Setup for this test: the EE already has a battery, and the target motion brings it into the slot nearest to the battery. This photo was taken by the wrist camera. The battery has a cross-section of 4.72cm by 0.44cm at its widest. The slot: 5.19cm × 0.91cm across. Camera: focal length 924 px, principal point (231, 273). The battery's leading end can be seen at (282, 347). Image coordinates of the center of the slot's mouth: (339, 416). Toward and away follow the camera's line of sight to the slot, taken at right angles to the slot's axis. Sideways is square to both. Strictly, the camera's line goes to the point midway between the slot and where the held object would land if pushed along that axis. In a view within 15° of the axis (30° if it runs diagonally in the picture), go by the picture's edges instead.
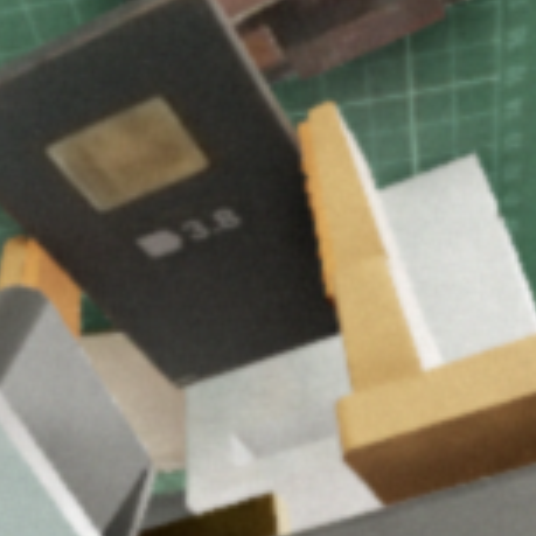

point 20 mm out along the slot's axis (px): (302, 367)
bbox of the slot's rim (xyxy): [231, 362, 459, 467]
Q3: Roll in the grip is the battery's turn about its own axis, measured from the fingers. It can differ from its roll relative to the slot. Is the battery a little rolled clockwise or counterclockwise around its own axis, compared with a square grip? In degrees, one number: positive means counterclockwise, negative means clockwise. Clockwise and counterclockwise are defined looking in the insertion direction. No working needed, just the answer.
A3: -1.3
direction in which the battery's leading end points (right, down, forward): [0.46, 0.60, 0.66]
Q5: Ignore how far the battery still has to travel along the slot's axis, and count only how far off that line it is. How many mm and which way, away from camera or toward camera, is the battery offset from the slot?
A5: 2 mm toward the camera.
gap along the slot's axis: 3.1 cm
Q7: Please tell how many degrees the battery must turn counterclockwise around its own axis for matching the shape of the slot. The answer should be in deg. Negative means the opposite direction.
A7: 1.4
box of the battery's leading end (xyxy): [176, 299, 399, 391]
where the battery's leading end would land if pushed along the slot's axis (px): (342, 425)
